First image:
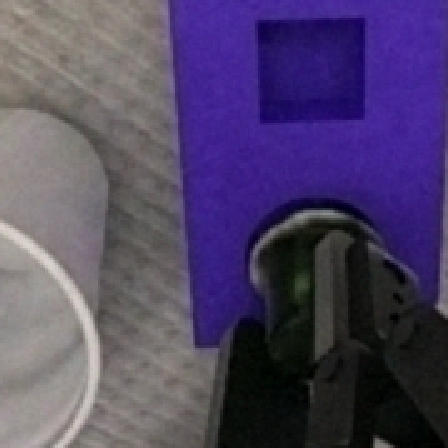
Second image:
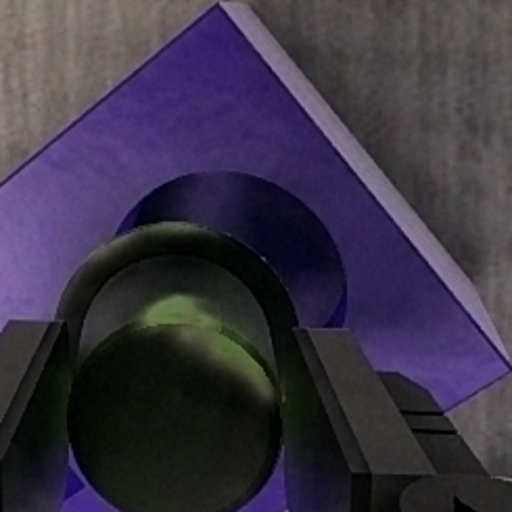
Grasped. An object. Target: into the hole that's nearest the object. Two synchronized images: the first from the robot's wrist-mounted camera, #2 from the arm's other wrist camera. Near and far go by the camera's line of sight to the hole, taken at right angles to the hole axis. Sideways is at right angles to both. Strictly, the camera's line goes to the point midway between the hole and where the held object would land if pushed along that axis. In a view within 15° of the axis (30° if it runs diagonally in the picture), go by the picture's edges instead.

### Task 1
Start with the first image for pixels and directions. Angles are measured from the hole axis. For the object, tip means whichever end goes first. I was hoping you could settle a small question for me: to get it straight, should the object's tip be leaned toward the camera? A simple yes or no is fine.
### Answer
No
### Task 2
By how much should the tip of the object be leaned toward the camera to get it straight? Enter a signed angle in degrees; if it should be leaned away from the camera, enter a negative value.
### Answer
-10°
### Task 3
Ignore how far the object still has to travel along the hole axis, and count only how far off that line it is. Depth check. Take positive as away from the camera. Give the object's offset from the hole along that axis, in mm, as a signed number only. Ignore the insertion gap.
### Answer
-6.0
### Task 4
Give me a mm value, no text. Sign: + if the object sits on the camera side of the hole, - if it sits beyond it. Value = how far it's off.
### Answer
6.0
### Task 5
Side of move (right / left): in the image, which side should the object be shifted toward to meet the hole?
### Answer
Left
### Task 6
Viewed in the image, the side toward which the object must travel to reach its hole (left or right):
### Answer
Left
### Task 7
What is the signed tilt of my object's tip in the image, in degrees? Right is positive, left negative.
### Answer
5°
